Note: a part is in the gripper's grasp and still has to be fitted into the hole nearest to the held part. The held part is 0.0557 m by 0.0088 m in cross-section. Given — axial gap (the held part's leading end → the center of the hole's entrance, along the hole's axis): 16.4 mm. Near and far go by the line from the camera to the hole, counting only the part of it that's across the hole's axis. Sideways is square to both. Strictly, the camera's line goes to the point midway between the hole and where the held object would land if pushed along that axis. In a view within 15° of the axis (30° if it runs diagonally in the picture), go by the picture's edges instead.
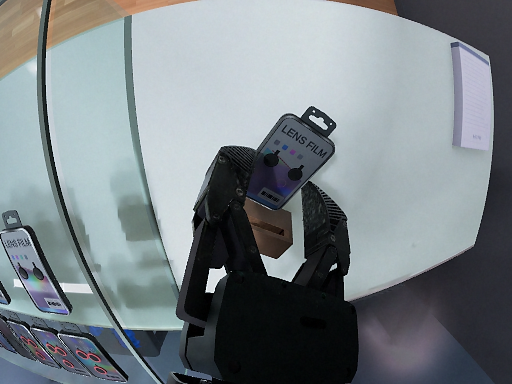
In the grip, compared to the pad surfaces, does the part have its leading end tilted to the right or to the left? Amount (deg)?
Left, 1°
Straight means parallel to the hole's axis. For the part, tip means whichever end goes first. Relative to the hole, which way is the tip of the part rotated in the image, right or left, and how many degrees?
Left, 5 degrees
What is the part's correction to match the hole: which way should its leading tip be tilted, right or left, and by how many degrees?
Right, 5 degrees
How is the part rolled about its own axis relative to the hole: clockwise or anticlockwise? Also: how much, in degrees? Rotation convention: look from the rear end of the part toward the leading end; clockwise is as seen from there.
Clockwise, 1°
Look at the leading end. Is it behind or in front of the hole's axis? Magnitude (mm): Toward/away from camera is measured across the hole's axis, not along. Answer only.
Behind, 6.4 mm
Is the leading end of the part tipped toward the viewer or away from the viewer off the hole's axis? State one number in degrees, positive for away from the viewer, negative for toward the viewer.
-3
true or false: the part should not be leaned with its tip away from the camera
false
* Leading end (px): (254, 199)
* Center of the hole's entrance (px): (260, 224)
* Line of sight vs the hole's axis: 47°
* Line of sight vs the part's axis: 54°
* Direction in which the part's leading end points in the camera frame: [-0.53, 0.63, 0.57]
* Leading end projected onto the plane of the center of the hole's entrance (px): (247, 209)
